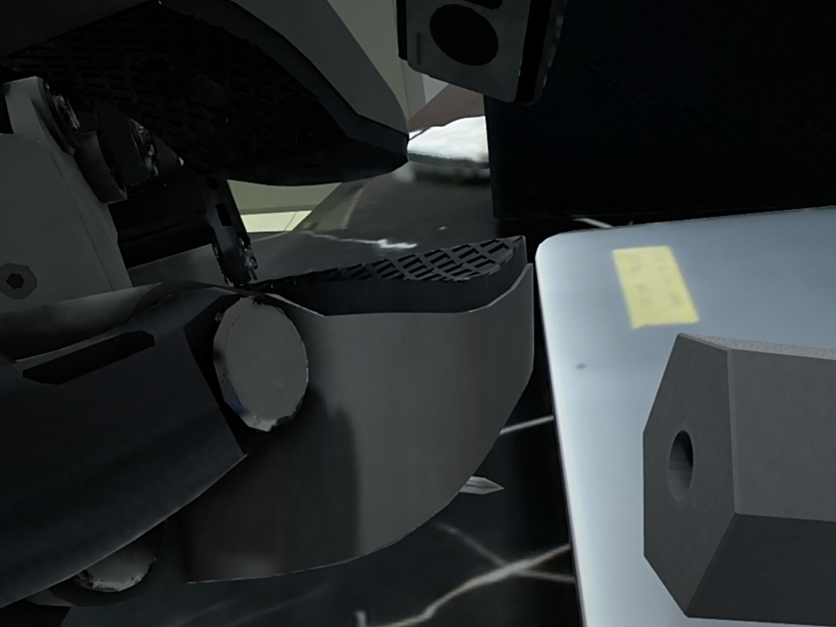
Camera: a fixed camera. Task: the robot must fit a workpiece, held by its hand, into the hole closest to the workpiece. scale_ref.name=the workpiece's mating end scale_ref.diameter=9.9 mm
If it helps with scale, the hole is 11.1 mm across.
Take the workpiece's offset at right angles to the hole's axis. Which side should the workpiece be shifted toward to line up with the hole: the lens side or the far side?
the lens side

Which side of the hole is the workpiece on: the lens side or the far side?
the far side

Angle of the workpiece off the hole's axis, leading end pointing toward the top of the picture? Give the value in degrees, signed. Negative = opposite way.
-2

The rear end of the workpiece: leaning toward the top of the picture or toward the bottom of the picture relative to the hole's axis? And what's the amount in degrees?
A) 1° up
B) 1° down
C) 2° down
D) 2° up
D
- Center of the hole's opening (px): (680, 465)
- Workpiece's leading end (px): (504, 488)
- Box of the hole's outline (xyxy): [668, 430, 693, 501]
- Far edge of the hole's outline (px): (668, 465)
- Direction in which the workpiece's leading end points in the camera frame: [0.99, 0.12, 0.12]
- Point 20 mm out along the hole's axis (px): (554, 454)
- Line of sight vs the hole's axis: 71°
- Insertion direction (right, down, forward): [0.99, 0.10, 0.12]
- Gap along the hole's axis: 27 mm
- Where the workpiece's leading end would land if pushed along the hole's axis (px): (670, 502)
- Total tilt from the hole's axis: 2°
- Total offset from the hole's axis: 7 mm
